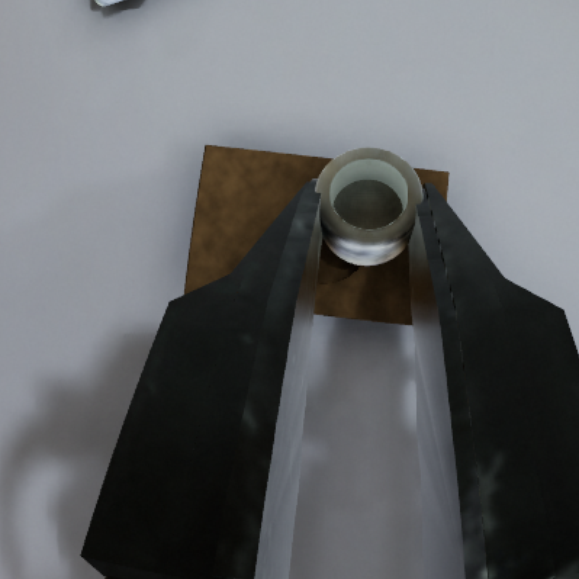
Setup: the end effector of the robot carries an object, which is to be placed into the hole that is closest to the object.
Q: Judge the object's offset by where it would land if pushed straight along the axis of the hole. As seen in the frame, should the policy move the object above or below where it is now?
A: Below
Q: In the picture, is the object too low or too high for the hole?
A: It's too high in the picture.
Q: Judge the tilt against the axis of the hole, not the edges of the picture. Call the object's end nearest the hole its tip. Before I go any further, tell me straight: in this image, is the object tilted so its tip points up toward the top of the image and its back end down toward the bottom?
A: No
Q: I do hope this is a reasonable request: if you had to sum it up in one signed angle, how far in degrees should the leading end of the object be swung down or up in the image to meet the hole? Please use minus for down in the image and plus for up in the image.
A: +17°
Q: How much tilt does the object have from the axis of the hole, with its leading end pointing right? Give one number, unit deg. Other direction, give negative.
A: -1
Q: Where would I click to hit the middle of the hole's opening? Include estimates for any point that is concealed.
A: (323, 236)
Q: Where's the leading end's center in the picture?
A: (366, 224)
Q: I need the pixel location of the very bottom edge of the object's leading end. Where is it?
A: (367, 268)
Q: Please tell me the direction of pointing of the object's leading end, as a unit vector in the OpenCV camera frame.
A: [-0.03, 0.44, 0.90]
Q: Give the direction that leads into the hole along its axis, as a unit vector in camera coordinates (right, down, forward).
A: [-0.01, 0.15, 0.99]
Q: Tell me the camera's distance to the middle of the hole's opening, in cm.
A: 9.1 cm
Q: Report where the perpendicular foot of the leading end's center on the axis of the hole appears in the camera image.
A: (320, 233)
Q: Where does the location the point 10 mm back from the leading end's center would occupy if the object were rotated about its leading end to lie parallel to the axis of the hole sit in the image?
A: (367, 218)
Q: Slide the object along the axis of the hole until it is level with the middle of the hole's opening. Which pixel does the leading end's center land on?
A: (366, 227)
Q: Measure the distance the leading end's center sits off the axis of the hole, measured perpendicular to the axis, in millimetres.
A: 7 mm
